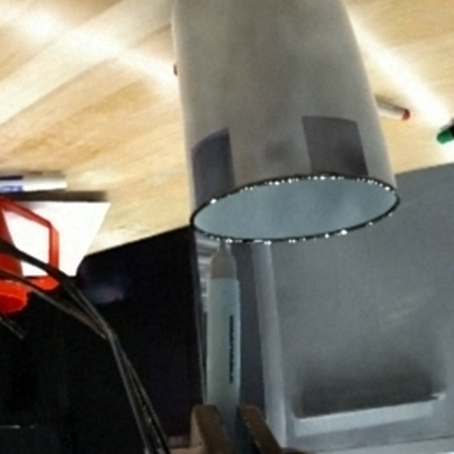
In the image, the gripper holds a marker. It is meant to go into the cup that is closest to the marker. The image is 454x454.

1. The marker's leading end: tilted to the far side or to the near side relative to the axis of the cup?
Far side

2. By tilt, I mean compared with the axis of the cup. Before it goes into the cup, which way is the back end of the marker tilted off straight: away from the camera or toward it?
The back end is tilted 4° toward the camera.

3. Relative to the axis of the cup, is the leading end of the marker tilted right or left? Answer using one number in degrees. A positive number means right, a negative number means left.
4

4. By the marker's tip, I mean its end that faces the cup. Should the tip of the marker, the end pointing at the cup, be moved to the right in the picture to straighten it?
No
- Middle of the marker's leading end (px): (222, 239)
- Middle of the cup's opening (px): (295, 215)
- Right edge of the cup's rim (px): (393, 208)
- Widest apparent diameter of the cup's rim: 203 px
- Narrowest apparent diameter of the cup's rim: 60 px
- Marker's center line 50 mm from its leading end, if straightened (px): (234, 388)
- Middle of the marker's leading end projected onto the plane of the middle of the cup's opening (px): (220, 220)
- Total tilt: 6°
